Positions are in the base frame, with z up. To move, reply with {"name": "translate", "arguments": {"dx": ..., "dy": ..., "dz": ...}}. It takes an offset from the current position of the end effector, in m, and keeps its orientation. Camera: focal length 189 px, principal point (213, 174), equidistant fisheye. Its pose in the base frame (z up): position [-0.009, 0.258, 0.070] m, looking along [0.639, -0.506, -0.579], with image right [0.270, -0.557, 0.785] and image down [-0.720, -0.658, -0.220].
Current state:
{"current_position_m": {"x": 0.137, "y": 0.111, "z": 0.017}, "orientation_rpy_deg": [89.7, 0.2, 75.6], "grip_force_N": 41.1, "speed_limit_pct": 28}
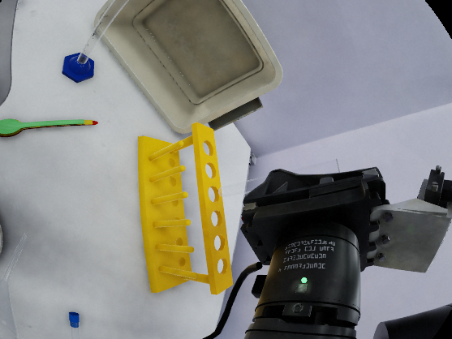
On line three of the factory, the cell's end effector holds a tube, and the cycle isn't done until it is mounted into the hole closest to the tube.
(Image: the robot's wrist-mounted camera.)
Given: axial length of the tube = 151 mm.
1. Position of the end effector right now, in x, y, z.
{"x": 0.137, "y": 0.111, "z": 0.017}
